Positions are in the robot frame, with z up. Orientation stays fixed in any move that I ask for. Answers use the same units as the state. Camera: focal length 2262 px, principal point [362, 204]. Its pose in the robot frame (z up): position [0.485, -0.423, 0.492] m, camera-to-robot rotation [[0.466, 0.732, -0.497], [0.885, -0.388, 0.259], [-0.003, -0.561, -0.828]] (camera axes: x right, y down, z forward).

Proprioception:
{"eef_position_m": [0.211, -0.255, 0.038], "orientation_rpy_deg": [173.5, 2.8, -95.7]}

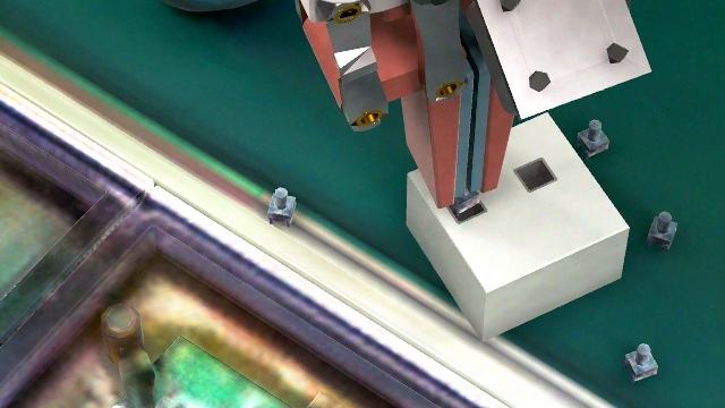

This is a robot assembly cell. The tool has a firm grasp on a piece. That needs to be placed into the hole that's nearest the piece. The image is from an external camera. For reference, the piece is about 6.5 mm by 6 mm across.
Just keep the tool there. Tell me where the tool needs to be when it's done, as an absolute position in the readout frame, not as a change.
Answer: [0.211, -0.255, 0.038]
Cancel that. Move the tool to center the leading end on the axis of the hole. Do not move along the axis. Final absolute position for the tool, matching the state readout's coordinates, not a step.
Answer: [0.210, -0.254, 0.038]
